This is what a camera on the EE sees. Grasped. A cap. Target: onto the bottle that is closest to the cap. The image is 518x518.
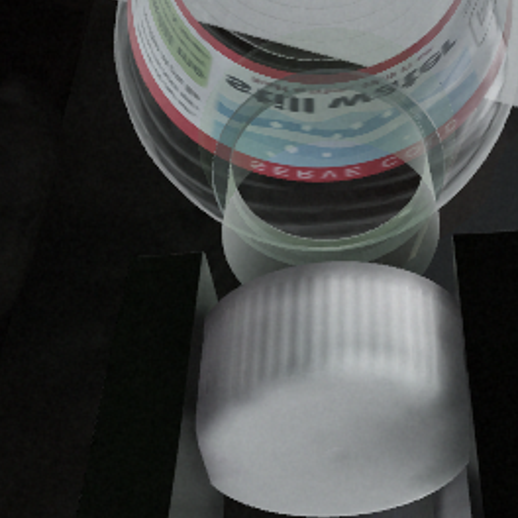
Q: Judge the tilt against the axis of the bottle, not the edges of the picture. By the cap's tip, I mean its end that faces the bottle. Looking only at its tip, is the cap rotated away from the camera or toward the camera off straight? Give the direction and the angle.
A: Toward the camera, 15°
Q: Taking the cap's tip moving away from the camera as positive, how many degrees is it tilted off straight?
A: -15°
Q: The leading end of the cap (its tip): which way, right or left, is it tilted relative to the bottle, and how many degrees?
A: Right, 2°
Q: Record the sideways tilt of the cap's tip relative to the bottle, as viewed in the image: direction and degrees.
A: Right, 2°
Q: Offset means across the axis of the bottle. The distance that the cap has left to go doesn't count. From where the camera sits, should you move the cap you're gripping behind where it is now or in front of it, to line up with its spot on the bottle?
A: In front
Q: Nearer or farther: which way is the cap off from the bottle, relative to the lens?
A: Farther
